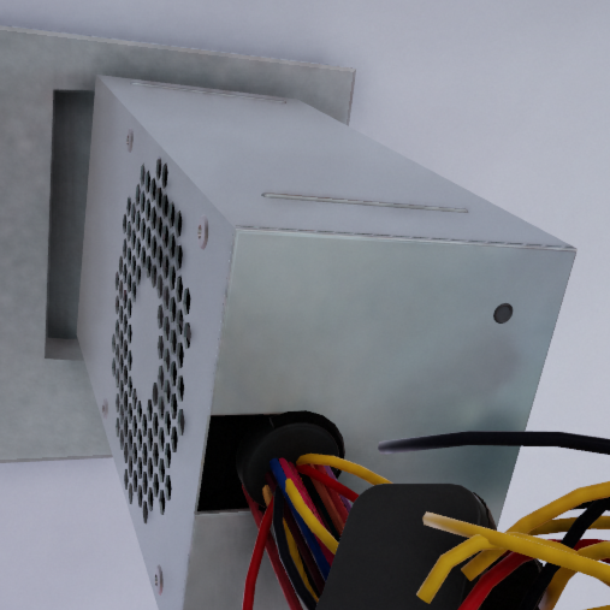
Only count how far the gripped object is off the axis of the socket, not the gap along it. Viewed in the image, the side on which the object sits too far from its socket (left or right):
Right
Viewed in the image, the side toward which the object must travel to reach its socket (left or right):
Left
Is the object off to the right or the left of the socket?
It's off to the right.
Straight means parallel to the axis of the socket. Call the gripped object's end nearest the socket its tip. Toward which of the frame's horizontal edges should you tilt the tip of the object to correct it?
Toward the bottom edge
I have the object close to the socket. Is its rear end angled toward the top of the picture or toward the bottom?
Bottom
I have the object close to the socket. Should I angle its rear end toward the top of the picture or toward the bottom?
Top
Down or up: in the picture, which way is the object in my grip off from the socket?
up
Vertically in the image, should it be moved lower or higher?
Lower
